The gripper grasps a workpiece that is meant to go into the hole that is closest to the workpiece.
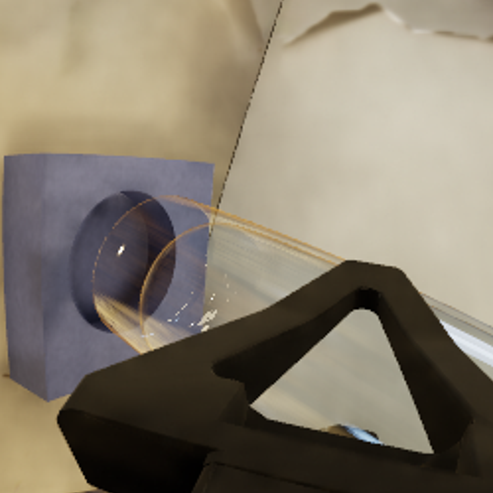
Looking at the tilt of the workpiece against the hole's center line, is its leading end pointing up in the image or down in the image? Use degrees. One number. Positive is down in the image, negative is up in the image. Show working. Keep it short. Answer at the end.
Leading end at (154, 267)
50 mm back along its center line: (258, 326)
If it were straight, that would be at (273, 295)
The difference has a component of 33.3 px down in the image
At about 3.35 px/mm, that's 33.3 / 3.35 = 9.9 mm
Its rear end leans asin(9.9 / 50) = 11° that way, so its leading end points up in the image
Final answer: -11
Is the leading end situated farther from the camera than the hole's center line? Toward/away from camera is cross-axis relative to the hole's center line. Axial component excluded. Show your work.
Leading end at (154, 267), hole at (127, 262)
Gap along the axis ≈ 21.3 mm
Pushed straight in, it lands at (115, 258)
Its miss has a component of 12.1 px closer to the camera
Scale that way ≈ 1.86 px/mm
Offset = 12.1 / 1.86 = 6.5 mm
Final answer: no
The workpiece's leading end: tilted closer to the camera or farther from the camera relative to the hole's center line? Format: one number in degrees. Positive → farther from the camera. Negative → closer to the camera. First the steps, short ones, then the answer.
If it were straight, the workpiece would be seen about 47° from end-on
It's seen about 45° from end-on
Its rear end leans 47 - 45 = 2° closer to the camera, so its leading end points farther from the camera
Final answer: 2
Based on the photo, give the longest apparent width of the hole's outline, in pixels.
145 px
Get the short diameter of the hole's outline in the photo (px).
105 px
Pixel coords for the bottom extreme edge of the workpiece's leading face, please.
(128, 335)
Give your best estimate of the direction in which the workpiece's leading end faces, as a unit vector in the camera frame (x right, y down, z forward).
[-0.71, -0.45, 0.55]
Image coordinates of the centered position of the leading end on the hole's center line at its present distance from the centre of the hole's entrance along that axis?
(165, 271)
